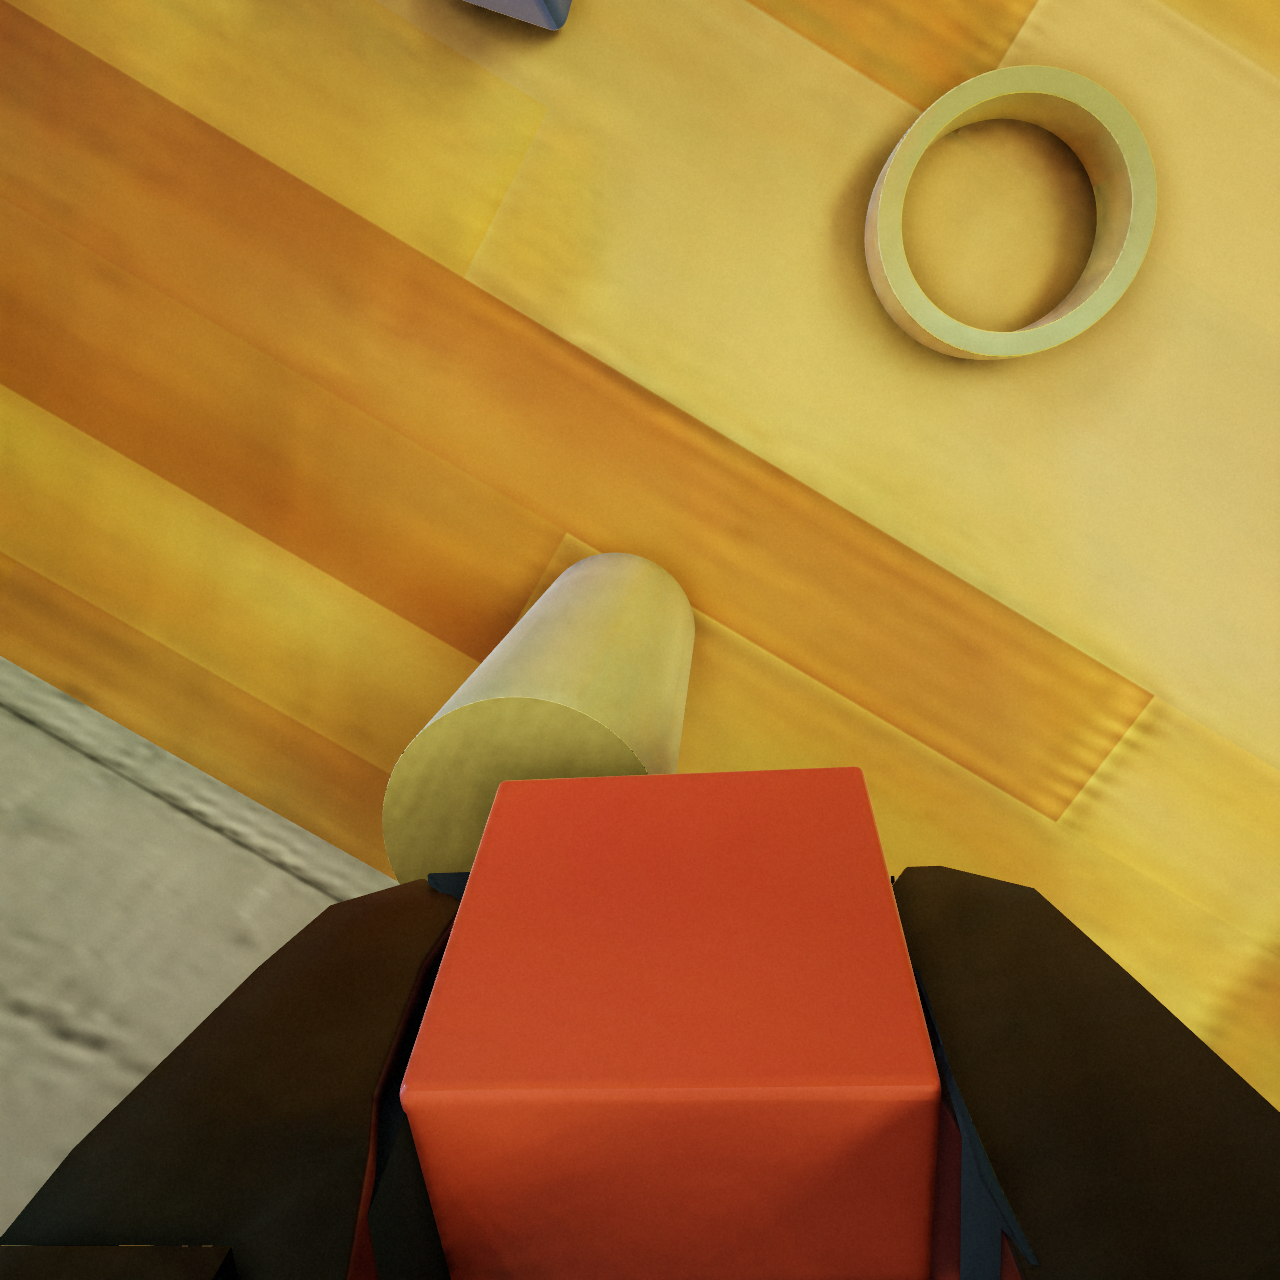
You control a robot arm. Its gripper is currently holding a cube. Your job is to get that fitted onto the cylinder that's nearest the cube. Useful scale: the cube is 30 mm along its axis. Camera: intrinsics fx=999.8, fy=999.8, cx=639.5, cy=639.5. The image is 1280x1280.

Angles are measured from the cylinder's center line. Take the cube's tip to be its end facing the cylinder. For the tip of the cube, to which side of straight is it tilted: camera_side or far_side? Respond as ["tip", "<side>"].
["tip", "camera_side"]

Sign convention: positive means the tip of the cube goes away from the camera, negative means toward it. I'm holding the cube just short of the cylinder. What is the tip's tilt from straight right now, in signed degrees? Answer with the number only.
-11

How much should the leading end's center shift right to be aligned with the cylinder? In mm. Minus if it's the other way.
-17.0

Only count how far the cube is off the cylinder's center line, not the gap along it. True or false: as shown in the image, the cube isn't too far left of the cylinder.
True

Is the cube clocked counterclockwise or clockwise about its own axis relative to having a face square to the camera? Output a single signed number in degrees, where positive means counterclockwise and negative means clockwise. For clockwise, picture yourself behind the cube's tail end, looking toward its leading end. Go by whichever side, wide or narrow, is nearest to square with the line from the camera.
5

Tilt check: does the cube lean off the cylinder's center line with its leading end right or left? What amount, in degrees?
left, 4 degrees

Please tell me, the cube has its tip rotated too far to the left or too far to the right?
Too far to the left.
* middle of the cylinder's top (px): (522, 834)
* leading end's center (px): (690, 914)
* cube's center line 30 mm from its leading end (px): (681, 1256)
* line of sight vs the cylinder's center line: 28 degrees
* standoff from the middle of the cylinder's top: 13.8 mm
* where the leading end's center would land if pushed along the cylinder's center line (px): (695, 843)
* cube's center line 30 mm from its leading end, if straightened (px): (670, 1180)
